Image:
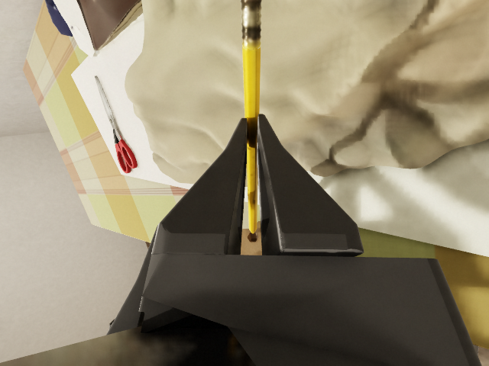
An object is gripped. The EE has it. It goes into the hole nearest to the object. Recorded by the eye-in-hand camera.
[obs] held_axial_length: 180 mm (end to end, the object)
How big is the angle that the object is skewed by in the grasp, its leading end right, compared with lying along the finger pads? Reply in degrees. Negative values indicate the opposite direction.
1
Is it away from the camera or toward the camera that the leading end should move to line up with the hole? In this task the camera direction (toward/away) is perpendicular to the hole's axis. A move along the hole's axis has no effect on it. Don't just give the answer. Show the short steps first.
Leading end at (252, 232), hole at (252, 237)
Gap along the axis ≈ 0.9 mm
Pushed straight in, it lands at (253, 232)
Its miss has a component of 4.1 px away from the camera
Scale that way ≈ 0.91 px/mm
Offset = 4.1 / 0.91 = 4.5 mm
Final answer: toward
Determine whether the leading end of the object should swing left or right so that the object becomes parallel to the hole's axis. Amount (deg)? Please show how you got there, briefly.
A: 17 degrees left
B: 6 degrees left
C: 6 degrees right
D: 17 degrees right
Leading end at (252, 232)
50 mm back along its center line: (252, 203)
If it were straight, that would be at (246, 203)
The difference has a component of 6.2 px right
At about 1.21 px/mm, that's 6.2 / 1.21 = 5.1 mm
Its rear end leans asin(5.1 / 50) = 6° that way, so its leading end points left
Final answer: C
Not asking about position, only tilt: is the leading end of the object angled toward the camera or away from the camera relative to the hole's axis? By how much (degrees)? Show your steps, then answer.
If it were straight, the object would be seen about 29° from end-on
It's seen about 28° from end-on
Its rear end leans 29 - 28 = 1° toward the camera, so its leading end points away from the camera
Final answer: 1 degree away
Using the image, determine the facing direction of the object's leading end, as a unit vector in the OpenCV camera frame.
[0.04, 0.66, 0.75]
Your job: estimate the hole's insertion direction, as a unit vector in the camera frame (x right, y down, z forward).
[0.14, 0.66, 0.74]
